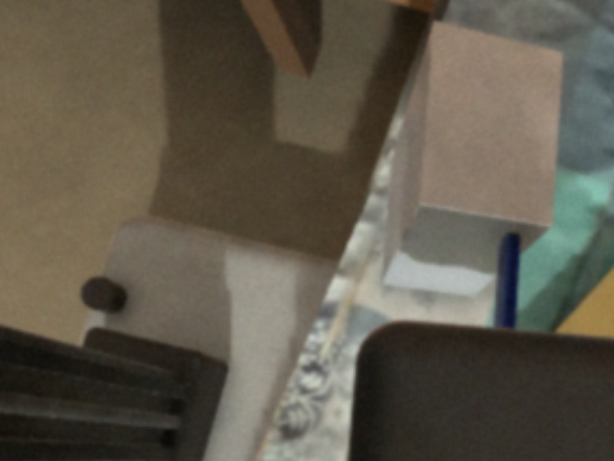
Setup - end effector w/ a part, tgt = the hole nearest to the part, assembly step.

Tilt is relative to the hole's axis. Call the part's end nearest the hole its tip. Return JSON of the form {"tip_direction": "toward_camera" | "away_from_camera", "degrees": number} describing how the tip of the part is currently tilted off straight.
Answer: {"tip_direction": "away_from_camera", "degrees": 9}

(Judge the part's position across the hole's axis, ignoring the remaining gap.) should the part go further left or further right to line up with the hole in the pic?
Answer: further right

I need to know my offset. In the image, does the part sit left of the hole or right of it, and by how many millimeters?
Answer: Left of it, 1.3 mm

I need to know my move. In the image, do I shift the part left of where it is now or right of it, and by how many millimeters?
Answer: Right of it, 1.3 mm

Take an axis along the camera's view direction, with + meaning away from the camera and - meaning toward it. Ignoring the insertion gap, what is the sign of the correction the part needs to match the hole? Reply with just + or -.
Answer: +
